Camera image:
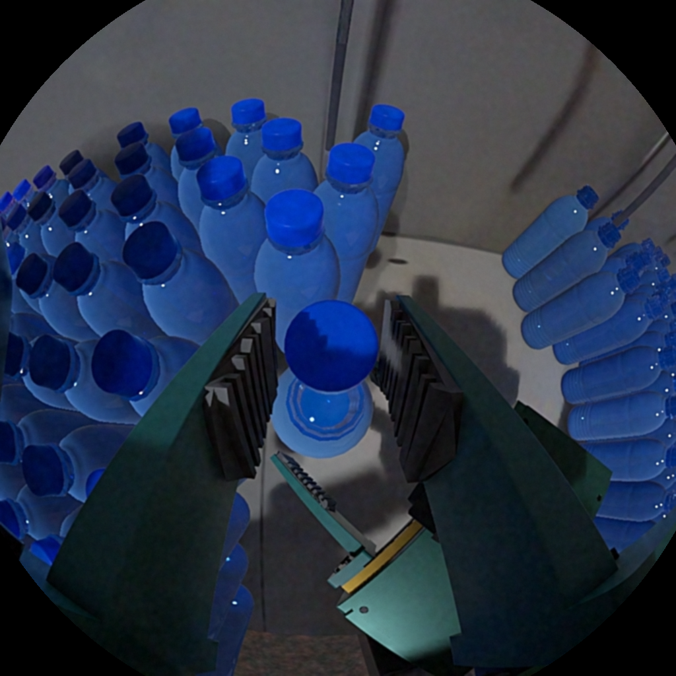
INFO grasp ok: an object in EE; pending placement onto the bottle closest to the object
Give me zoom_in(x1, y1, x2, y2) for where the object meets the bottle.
zoom_in(170, 230, 450, 510)
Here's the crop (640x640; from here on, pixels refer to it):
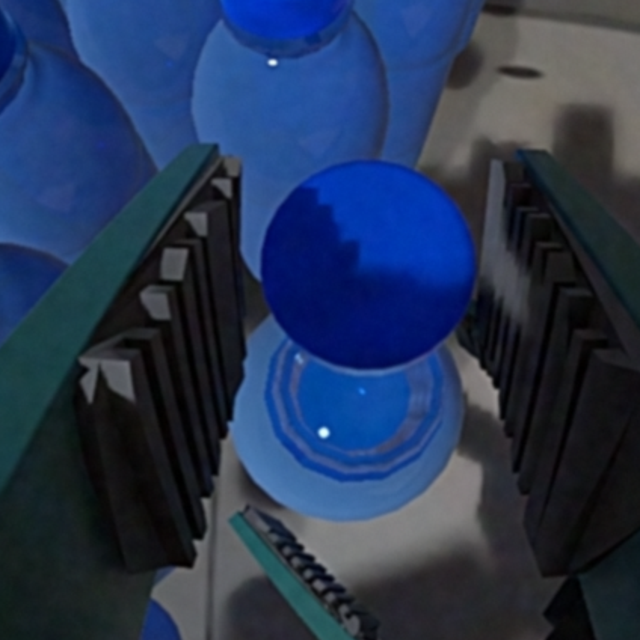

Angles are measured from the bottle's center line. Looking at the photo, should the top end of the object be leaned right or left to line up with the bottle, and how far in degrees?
Right, 4°

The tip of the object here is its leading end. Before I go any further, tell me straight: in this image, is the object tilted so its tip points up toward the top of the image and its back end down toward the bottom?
Yes

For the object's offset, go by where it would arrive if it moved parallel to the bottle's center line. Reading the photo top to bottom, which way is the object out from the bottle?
Toward the top

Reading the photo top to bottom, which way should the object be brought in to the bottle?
Toward the bottom

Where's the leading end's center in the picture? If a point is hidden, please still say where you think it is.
(367, 278)

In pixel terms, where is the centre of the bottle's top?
(362, 384)

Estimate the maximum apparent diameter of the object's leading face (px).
196 px

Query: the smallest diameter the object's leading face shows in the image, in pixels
190 px

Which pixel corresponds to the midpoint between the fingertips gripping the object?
(366, 236)

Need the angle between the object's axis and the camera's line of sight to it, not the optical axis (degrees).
11°

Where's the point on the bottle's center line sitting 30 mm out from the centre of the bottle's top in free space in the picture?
(382, 358)

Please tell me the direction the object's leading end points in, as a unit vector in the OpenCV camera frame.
[-0.03, 0.23, 0.97]

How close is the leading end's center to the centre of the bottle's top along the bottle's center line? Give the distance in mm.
Can't tell exactly from nearly end-on: probably 0 to 9 mm. A look from the side would help.

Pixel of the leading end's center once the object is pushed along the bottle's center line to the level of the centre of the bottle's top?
(366, 282)

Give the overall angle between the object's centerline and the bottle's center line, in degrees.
6°
